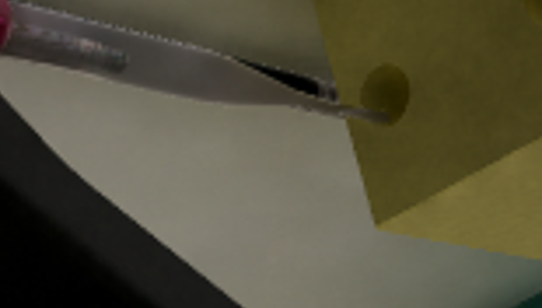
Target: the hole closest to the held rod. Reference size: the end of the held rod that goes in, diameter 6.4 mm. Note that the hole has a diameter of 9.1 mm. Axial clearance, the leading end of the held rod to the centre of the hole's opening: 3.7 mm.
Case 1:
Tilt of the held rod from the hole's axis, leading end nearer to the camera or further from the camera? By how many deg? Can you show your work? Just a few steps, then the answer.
If it were straight, the held rod would be seen about 41° from end-on
It's seen about 40° from end-on
Its back end leans 41 - 40 = 1° nearer to the camera, so its leading end points further from the camera
Answer: further, 1°
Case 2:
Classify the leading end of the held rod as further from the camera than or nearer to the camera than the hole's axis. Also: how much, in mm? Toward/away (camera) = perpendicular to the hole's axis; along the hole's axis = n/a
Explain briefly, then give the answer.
Leading end at [389, 120], hole at [384, 95]
Gap along the axis ≈ 3.7 mm
Pushed straight in, it lands at [406, 124]
Its miss has a component of 27.9 px nearer to the camera
Scale that way ≈ 5.5 px/mm
Offset = 27.9 / 5.5 = 5.1 mm
Answer: nearer, 5.1 mm
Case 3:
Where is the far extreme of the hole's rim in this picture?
[361, 89]
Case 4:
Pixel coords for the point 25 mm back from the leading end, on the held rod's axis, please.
[263, 90]
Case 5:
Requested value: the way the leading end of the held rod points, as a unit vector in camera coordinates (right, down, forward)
[0.74, 0.25, 0.62]
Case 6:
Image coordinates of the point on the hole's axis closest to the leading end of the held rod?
[367, 90]
